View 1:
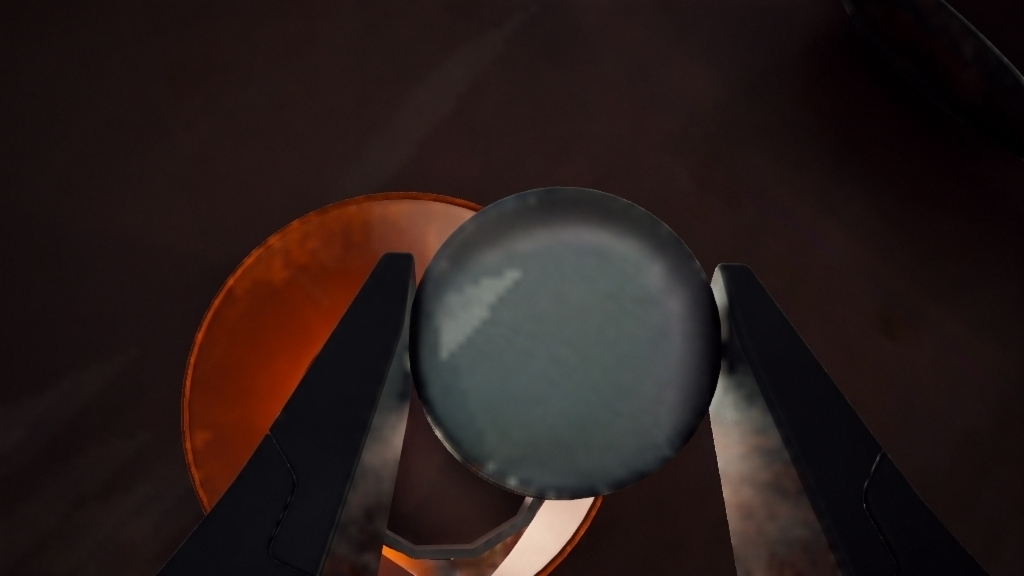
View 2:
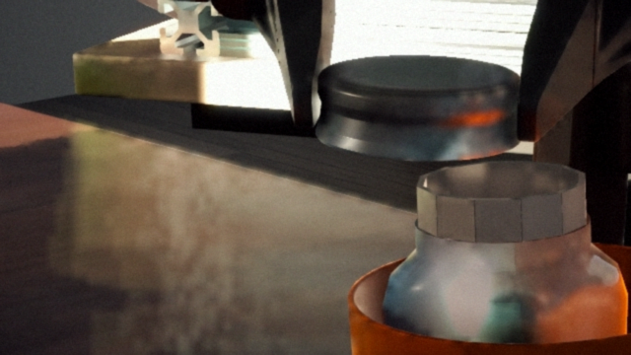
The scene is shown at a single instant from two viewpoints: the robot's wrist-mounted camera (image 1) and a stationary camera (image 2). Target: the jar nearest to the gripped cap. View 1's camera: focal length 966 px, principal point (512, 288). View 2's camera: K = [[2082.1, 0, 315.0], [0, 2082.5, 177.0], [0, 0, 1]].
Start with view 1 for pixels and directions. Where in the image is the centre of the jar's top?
(443, 440)

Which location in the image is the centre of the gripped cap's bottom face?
(558, 350)

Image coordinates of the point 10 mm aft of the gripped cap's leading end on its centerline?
(564, 339)

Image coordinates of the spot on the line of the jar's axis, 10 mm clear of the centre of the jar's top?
(446, 438)

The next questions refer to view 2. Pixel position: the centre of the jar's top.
(501, 179)

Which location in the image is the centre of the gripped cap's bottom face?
(418, 136)

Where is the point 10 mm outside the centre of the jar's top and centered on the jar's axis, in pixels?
(500, 133)

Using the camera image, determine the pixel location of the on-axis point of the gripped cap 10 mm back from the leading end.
(419, 88)

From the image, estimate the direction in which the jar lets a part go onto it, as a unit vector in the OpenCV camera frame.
[0.05, 0.97, 0.23]

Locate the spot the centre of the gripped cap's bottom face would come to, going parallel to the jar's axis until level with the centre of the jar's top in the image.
(420, 194)

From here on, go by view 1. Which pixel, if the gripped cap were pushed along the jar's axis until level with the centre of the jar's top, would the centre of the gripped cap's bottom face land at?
(546, 359)

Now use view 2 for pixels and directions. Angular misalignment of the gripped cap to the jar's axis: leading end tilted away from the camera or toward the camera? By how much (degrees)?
away, 1 degree

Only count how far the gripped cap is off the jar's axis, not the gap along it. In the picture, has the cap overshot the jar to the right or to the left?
It has overshot to the left.

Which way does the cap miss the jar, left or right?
left

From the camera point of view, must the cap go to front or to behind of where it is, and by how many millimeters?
To behind, 11 mm

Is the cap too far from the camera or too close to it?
Too close to the camera, by 11 mm.

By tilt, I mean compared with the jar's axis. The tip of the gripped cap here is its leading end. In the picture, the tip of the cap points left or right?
left

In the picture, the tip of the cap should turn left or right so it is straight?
right
